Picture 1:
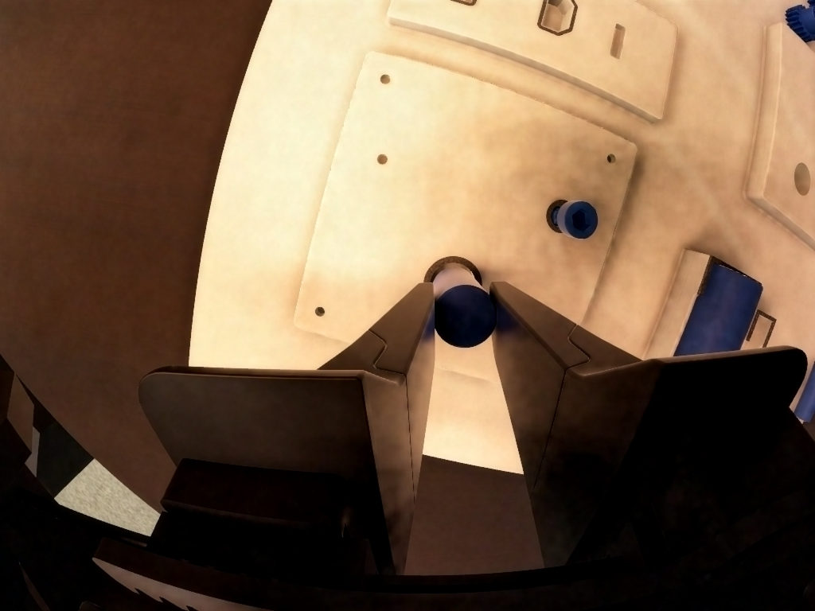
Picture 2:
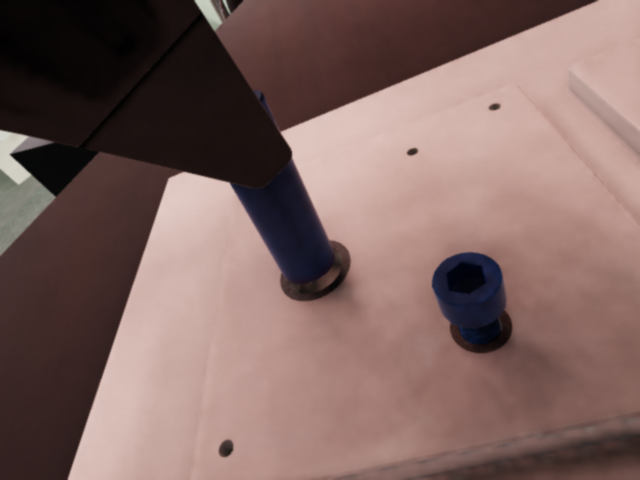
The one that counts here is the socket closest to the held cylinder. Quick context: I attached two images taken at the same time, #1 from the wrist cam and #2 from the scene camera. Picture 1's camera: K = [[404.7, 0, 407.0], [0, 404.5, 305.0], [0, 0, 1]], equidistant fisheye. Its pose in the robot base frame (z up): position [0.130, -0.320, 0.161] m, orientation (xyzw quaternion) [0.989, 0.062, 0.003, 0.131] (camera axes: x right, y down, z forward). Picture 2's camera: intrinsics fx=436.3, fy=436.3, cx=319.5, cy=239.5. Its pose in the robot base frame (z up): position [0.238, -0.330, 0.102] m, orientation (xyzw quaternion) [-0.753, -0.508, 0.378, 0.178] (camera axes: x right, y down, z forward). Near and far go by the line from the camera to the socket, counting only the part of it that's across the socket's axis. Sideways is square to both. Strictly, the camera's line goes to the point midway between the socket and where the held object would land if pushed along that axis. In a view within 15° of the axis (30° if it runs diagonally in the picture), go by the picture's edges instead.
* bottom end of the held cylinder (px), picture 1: (454, 288)
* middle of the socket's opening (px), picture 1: (452, 285)
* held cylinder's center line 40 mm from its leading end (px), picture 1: (463, 309)
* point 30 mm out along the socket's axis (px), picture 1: (462, 306)
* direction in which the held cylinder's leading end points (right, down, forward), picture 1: [0.05, -0.18, 0.98]
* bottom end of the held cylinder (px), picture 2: (309, 263)
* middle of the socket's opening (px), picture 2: (314, 269)
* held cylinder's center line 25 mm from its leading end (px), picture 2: (274, 195)
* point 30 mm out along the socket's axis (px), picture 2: (265, 194)
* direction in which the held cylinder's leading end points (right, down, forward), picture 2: [0.33, 0.71, 0.62]
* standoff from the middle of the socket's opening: 3.0 mm
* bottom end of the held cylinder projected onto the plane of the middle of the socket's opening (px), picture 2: (313, 270)
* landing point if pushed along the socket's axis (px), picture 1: (453, 286)
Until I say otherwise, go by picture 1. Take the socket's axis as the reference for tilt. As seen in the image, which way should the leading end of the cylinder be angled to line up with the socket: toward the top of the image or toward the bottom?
top
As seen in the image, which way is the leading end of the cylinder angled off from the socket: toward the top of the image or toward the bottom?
bottom
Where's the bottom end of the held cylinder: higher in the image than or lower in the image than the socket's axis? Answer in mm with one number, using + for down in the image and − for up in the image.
+0.4
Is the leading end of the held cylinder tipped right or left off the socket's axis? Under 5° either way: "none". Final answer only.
none
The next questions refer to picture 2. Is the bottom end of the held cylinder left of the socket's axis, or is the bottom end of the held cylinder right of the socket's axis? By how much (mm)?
left, 0.5 mm
